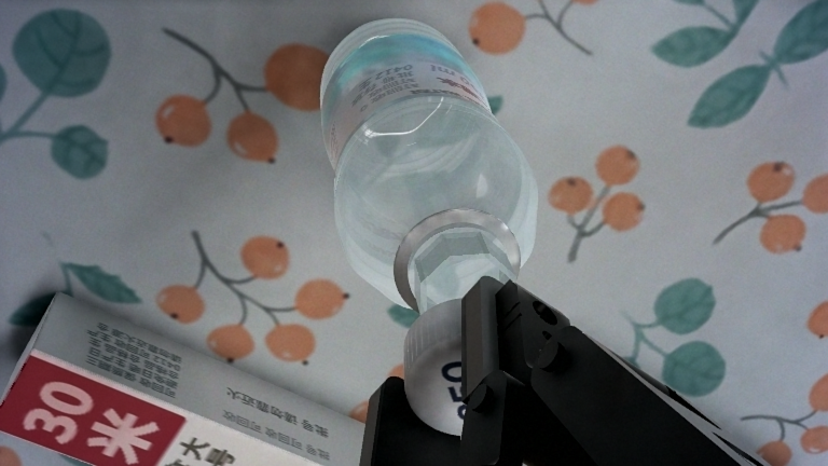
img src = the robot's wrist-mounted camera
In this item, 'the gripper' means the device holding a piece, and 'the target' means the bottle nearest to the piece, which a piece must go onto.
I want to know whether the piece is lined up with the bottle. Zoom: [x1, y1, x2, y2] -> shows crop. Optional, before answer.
[340, 226, 580, 466]
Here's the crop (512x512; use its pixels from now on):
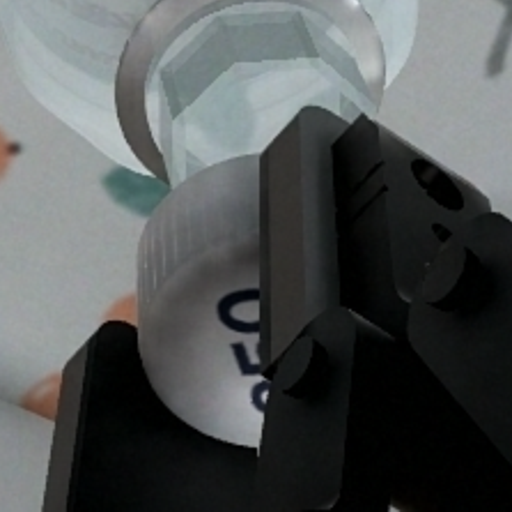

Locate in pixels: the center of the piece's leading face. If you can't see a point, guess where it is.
(268, 262)

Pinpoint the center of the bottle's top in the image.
(274, 150)

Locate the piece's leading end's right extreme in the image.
(398, 228)

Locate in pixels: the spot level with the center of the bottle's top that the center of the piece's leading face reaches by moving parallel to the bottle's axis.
(259, 233)

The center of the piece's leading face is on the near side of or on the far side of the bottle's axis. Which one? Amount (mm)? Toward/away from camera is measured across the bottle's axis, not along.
10.0 mm to the far side

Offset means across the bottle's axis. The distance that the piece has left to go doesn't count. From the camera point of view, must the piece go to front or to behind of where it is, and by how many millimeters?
To front, 10.0 mm
